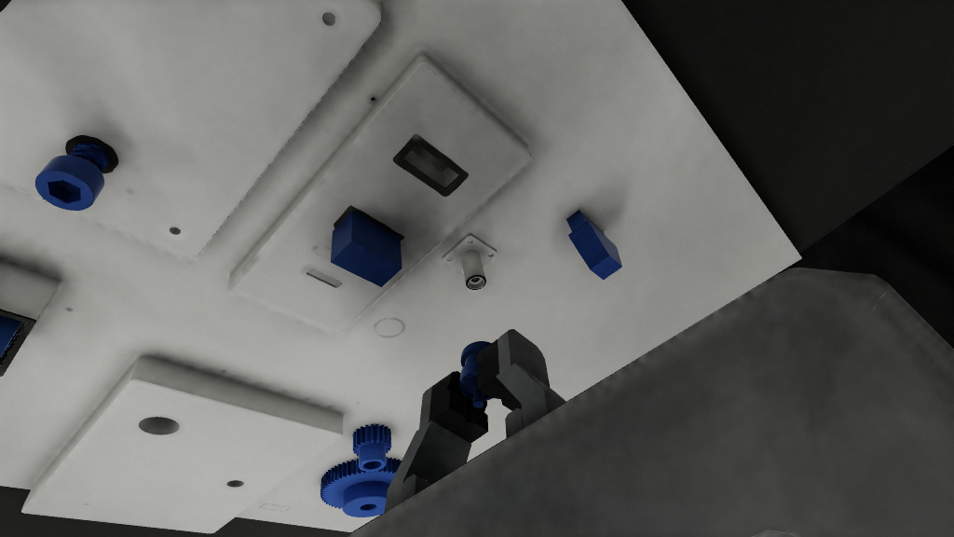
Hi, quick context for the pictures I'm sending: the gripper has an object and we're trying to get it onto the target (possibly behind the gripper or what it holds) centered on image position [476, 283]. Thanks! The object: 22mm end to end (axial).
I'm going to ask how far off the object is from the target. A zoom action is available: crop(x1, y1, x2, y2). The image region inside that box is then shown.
crop(360, 220, 600, 460)
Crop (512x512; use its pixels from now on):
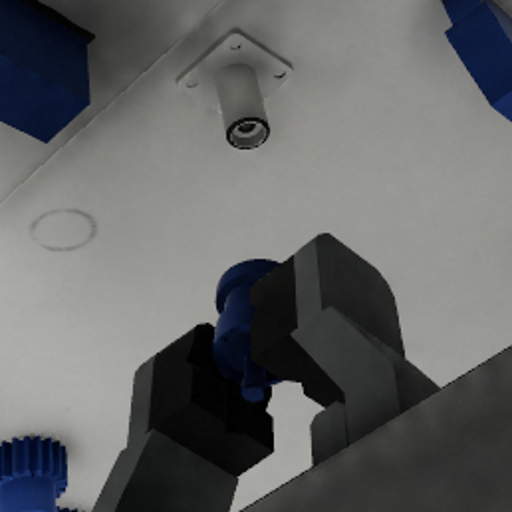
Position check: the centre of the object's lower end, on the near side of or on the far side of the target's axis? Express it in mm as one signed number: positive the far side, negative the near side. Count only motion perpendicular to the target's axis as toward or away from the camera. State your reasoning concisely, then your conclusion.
Leading end at (260, 290), target at (248, 135)
Gap along the axis ≈ 32.6 mm
Pushed straight on, it lands at (230, 149)
Its miss has a component of 10.3 px to the far side
Scale that way ≈ 3.61 px/mm
Offset = 10.3 / 3.61 = 2.9 mm
=> 2.9
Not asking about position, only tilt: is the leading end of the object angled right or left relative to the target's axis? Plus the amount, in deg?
right, 10°
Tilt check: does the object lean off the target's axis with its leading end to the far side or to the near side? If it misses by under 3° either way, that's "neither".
far side
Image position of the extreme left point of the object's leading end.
(216, 295)
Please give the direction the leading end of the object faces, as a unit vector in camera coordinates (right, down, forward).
[0.04, -0.53, 0.85]
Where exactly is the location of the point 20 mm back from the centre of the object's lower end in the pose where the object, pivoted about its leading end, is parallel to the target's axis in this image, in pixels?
(283, 397)
